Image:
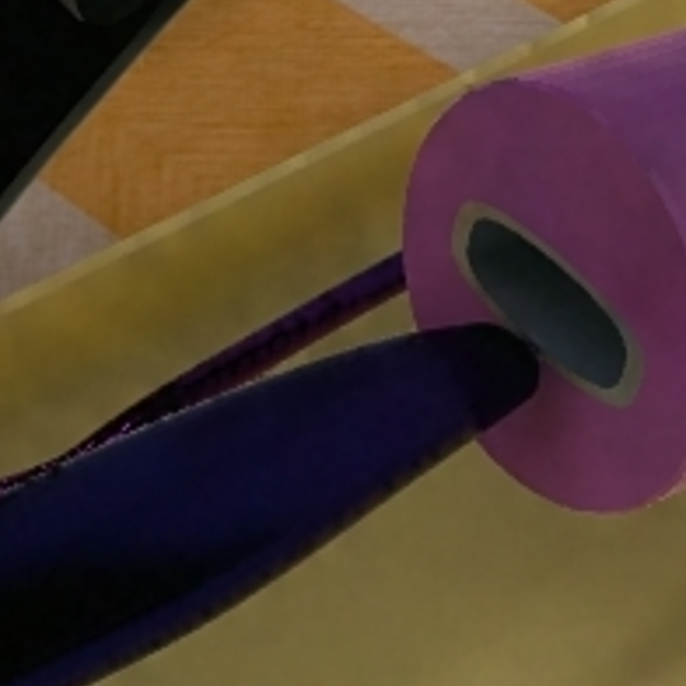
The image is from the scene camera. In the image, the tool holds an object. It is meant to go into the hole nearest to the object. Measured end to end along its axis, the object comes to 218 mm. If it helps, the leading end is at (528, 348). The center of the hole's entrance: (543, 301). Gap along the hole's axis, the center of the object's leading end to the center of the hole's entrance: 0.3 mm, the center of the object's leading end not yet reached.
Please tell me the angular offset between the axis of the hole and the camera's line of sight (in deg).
51.1

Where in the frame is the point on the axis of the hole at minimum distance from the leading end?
(540, 302)

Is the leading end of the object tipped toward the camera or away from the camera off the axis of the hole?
Toward

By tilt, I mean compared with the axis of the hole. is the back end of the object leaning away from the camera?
yes

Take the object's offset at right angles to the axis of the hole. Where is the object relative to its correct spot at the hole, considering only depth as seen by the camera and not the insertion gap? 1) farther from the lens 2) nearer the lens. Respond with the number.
1

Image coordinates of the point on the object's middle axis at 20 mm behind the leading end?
(329, 445)

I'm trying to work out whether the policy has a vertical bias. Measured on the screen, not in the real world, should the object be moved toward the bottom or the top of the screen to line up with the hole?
Top

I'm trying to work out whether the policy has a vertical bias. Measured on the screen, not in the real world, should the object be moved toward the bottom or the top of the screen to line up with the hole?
Top

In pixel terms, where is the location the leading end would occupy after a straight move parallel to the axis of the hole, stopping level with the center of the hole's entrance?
(531, 347)

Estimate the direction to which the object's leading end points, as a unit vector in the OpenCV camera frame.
[0.81, -0.36, 0.46]
